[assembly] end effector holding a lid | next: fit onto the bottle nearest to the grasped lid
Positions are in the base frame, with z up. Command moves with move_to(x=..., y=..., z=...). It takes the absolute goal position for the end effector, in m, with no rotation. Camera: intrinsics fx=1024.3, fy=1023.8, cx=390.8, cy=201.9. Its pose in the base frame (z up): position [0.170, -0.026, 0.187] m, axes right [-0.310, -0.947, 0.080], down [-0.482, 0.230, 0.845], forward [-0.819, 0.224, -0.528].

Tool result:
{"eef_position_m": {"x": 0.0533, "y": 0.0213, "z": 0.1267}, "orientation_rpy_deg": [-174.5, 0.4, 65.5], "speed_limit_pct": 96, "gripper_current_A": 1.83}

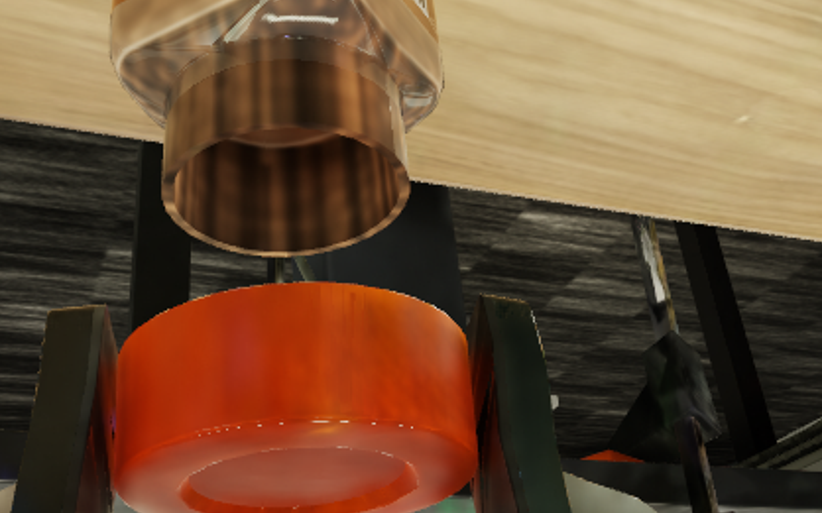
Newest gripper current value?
1.83 A
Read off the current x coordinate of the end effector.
0.0533 m
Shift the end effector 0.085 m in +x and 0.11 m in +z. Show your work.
Now at {"x": 0.0533, "y": 0.0213, "z": 0.1267}
Move by {"x": 0.0850, "y": 0.0000, "z": 0.1100}
x: 0.0533 + 0.0850 = 0.1383
y: 0.0213 + 0.0000 = 0.0213
z: 0.1267 + 0.1100 = 0.2367
Answer: move_to(x=0.1383, y=0.0213, z=0.2367)
